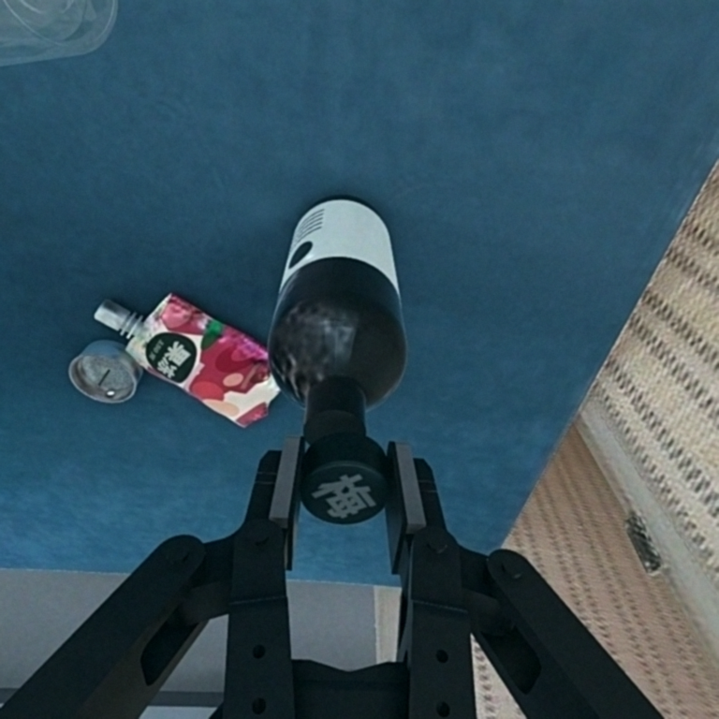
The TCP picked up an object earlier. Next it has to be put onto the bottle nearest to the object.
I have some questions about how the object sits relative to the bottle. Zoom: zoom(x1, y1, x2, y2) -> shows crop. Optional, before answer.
zoom(270, 360, 430, 520)
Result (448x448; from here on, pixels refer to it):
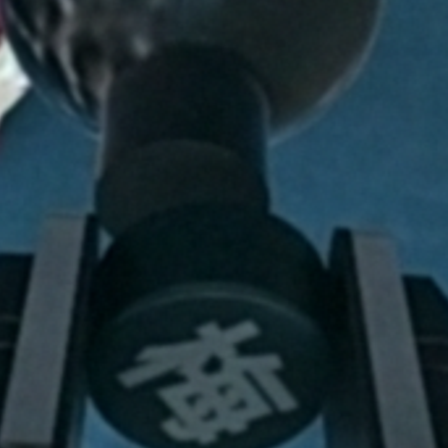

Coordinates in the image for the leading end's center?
(211, 290)

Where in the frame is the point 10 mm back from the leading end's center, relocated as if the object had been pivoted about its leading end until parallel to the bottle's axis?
(210, 356)

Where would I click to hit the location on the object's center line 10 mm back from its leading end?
(210, 350)

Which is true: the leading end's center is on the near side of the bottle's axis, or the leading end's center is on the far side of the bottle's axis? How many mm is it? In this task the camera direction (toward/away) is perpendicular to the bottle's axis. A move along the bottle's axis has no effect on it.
0 mm

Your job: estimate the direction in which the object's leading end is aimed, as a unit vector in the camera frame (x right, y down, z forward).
[-0.03, -0.52, 0.86]

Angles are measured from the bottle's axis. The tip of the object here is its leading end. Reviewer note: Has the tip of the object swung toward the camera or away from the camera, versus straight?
The tip has swung 6° away from the camera.

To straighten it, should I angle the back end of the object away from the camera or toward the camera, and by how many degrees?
Away from the camera, 6 degrees

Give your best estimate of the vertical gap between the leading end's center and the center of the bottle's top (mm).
14

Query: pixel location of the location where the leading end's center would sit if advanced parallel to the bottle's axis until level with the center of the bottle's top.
(212, 207)

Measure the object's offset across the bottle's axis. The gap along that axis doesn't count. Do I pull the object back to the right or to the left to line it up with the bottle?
left

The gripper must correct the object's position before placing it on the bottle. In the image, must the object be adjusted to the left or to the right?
To the left

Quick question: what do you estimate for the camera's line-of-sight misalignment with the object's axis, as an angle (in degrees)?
44

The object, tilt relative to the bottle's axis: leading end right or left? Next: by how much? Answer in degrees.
0°

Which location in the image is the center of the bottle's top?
(182, 204)
